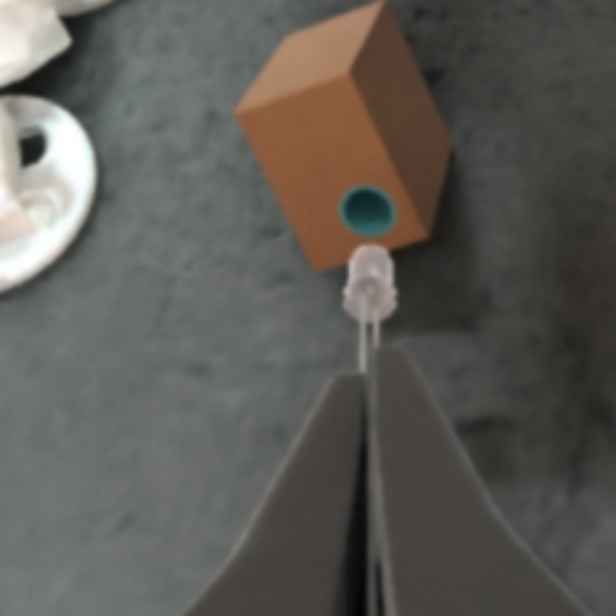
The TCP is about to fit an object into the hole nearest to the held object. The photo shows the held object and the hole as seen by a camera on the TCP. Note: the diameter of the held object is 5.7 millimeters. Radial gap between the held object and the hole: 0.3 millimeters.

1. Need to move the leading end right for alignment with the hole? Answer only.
no
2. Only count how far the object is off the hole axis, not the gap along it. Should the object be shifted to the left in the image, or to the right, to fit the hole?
It should be shifted to the left.
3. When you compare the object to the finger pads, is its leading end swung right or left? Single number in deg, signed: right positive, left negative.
+1
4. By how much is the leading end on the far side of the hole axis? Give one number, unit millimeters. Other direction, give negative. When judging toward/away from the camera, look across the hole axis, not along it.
-4.0
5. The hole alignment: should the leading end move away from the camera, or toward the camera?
away
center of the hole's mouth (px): (367, 211)
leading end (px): (371, 255)
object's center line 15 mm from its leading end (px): (368, 339)
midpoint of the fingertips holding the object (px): (371, 410)
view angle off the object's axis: 34 degrees
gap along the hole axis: 14.5 mm
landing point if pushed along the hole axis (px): (392, 191)
